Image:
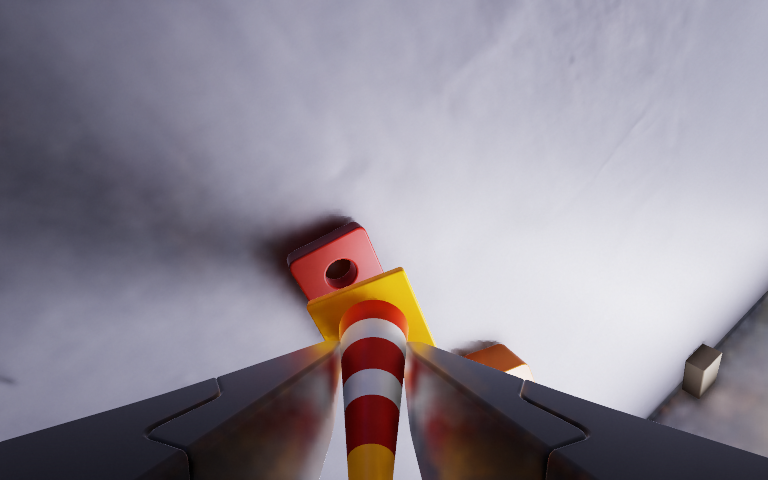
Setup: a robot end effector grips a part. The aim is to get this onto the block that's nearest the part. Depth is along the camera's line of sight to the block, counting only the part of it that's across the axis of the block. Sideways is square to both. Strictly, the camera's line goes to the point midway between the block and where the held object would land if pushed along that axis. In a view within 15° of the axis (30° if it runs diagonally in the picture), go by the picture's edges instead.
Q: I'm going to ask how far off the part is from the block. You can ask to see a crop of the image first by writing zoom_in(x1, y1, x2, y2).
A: zoom_in(180, 50, 610, 480)
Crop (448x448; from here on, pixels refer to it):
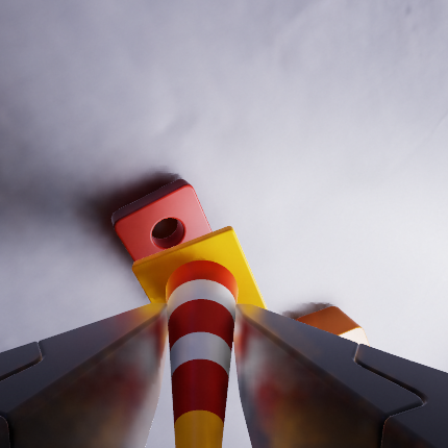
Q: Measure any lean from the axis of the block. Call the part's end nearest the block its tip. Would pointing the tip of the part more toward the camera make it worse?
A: No
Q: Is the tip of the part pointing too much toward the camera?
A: No
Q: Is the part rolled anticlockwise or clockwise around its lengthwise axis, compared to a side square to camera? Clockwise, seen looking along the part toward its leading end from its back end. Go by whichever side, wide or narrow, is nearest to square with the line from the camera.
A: Anticlockwise
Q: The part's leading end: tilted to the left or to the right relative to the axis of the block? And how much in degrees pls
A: 19 degrees right
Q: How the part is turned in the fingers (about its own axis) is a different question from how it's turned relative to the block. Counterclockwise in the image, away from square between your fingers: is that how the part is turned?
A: Yes
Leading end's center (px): (202, 285)
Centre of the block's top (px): (181, 257)
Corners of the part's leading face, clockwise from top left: (131, 261), (231, 223), (267, 308), (176, 339)
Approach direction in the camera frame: [-0.40, -0.32, 0.86]
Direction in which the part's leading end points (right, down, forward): [-0.02, -0.32, 0.95]
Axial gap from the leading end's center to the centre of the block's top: 16.0 mm
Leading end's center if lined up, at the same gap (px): (199, 286)
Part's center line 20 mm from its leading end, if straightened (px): (236, 339)
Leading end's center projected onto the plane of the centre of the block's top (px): (183, 256)
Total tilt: 23 degrees
